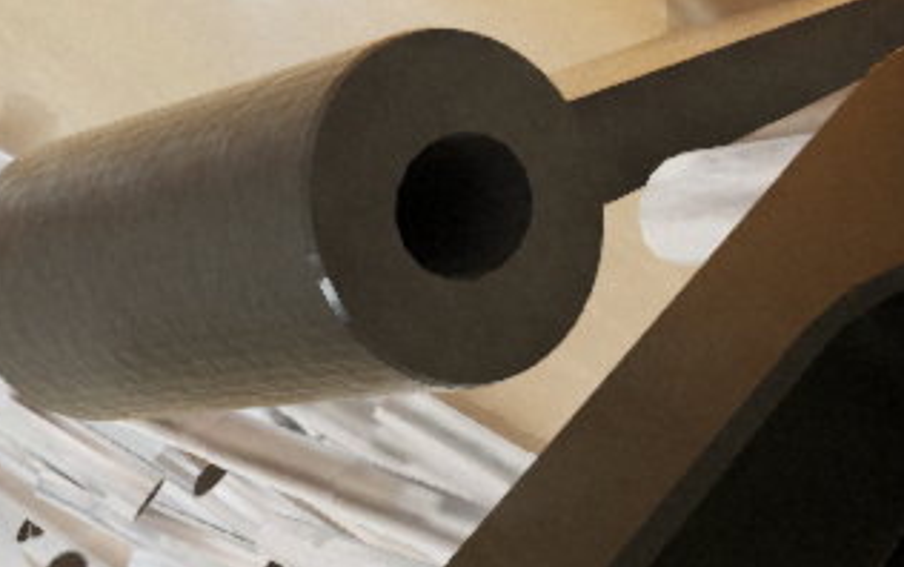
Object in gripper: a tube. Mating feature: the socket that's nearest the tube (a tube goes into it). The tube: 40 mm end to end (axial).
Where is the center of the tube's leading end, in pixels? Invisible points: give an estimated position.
(689, 208)
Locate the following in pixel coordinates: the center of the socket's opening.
(465, 205)
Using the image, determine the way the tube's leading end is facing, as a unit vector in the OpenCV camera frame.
[-0.66, 0.03, 0.75]
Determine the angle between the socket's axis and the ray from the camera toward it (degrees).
37°
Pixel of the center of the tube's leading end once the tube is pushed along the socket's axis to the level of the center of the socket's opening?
(517, 238)
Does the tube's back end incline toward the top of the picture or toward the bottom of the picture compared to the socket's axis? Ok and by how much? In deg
Down, 3°
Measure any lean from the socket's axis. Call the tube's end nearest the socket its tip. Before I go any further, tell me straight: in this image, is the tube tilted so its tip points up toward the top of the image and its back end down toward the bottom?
Yes
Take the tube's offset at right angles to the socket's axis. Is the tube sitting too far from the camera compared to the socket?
Yes
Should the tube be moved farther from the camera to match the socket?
No
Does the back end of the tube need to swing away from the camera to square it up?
Yes
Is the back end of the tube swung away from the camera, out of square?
No
